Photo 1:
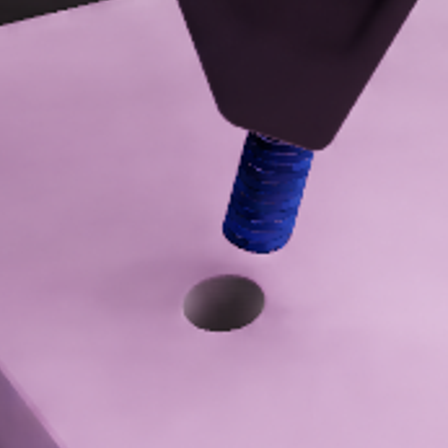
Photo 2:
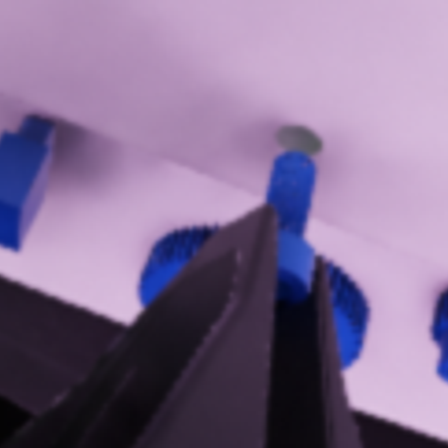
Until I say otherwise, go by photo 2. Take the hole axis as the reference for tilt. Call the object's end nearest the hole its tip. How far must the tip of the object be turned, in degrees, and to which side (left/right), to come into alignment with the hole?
5 degrees, right
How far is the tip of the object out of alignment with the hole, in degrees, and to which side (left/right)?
5 degrees, left
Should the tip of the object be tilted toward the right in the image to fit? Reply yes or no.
yes
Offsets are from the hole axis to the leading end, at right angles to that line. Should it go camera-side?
No.
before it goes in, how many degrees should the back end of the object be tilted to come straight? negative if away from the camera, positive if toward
-6°
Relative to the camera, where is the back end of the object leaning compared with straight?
Toward the camera
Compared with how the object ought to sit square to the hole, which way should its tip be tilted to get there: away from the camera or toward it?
Toward it
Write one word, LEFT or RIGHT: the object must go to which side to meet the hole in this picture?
LEFT
